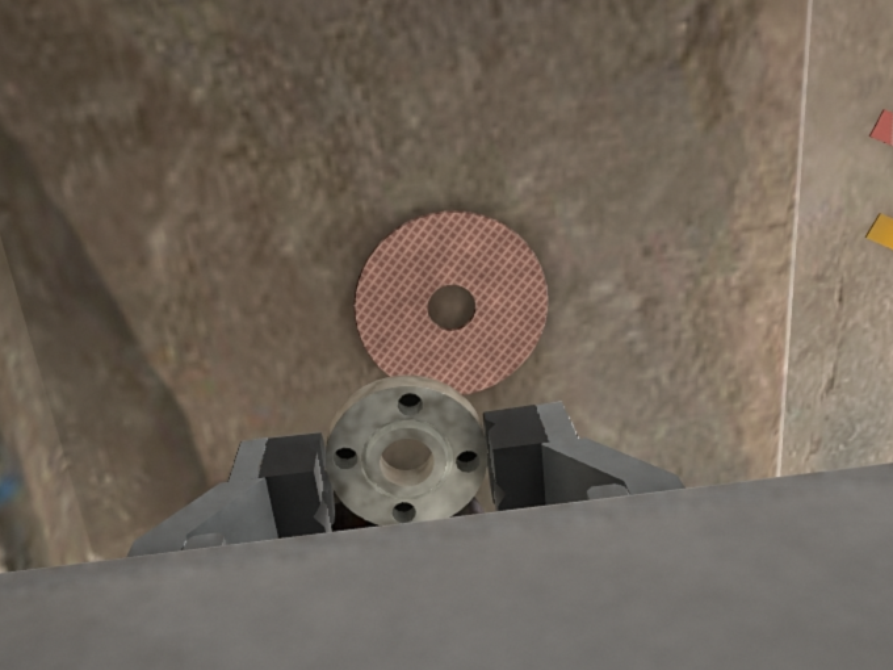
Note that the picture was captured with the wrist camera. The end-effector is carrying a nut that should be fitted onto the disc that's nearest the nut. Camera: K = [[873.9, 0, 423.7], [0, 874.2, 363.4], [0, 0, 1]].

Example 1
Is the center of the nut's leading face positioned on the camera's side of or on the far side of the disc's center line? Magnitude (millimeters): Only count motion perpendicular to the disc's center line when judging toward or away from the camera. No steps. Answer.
Camera's side, 18 mm
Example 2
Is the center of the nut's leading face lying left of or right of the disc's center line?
Left
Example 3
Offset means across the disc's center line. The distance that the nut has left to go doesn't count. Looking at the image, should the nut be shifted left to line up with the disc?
No
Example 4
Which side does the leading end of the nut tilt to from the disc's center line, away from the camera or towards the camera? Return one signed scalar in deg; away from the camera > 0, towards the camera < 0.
0
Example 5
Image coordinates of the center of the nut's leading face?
[406, 447]
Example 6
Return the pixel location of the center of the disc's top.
[451, 308]
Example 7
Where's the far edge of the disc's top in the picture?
[464, 395]
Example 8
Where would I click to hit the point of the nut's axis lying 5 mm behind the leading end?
[406, 460]
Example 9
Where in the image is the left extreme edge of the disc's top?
[355, 323]
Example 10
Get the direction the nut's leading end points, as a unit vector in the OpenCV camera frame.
[-0.05, -0.39, 0.92]
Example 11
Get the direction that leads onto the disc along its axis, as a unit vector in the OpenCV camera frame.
[-0.05, -0.38, 0.92]
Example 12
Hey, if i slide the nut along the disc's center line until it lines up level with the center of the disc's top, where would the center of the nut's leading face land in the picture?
[394, 264]
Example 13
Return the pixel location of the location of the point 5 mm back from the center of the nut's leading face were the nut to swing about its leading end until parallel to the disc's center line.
[406, 460]
